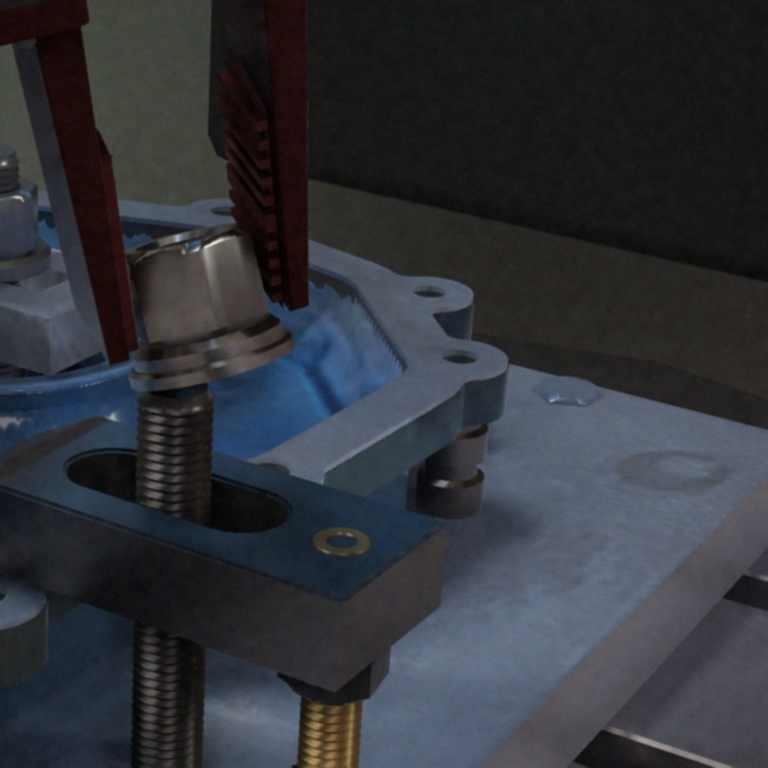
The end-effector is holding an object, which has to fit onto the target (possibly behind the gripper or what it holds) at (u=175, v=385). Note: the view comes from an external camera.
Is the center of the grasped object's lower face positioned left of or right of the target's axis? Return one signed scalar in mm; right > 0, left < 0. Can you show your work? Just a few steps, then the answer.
Bottom at [213, 365], target at [175, 385]
Gap along the axis ≈ 5.6 mm
Pushed straight on, it lands at [212, 393]
Its miss has a component of 36.9 px right
Scale that way ≈ 5.24 px/mm
Offset = 36.9 / 5.24 = 7.0 mm
Answer: 7.0
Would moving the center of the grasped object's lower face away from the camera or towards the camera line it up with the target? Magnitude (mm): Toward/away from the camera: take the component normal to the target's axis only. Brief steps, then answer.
Bottom at [213, 365], target at [175, 385]
Gap along the axis ≈ 5.6 mm
Pushed straight on, it lands at [212, 393]
Its miss has a component of 6.5 px towards the camera
Scale that way ≈ 2.01 px/mm
Offset = 6.5 / 2.01 = 3.2 mm
Answer: Away, 3.2 mm
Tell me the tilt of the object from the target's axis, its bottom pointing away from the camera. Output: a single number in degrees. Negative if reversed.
-12
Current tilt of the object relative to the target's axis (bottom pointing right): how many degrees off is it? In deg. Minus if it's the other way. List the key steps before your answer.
Bottom at [213, 365]
20 mm back along its center line: [187, 264]
If it were straight, that would be at [216, 266]
The difference has a component of 29.2 px left
At about 5.35 px/mm, that's 29.2 / 5.35 = 5.5 mm
Its rear end leans asin(5.5 / 20) = 16° that way, so its bottom points right
Answer: 16
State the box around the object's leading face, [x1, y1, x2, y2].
[131, 341, 294, 391]
